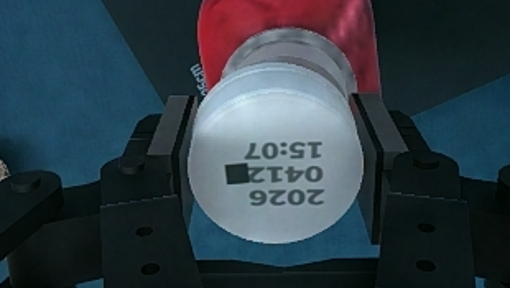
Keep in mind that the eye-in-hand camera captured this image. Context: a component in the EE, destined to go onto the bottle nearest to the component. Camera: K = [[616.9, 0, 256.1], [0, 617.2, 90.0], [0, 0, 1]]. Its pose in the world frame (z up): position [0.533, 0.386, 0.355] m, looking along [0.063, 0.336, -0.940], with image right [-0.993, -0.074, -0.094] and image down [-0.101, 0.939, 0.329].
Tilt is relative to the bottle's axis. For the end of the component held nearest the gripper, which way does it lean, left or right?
right

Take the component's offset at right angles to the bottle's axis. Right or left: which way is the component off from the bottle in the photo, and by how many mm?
Left, 2.1 mm

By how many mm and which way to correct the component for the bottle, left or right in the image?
2.1 mm right

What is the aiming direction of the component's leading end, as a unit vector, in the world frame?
[0.10, -0.05, -0.99]

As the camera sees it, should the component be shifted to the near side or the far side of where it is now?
the near side

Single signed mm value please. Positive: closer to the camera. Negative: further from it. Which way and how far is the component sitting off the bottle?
-1.1

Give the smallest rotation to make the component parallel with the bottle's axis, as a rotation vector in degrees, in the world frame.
[3, 6, 0]

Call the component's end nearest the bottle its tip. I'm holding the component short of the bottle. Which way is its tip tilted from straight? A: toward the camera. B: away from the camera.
A

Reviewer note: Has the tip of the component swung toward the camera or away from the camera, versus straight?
The tip has swung 3° toward the camera.

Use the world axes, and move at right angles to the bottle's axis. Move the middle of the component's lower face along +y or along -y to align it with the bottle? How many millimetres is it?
1.0 mm -y

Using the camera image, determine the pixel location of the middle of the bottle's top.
(285, 117)

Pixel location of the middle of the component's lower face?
(273, 138)

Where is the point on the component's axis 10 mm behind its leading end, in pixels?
(274, 157)

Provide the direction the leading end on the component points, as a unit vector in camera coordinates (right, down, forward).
[0.00, -0.38, 0.92]

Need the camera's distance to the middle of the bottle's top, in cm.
16.4 cm

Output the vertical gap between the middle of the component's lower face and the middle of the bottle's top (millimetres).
12.2

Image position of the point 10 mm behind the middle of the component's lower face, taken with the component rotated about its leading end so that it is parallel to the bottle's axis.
(271, 155)

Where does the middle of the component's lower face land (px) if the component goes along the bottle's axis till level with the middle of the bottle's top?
(277, 119)

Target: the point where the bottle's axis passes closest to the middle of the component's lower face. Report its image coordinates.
(282, 135)
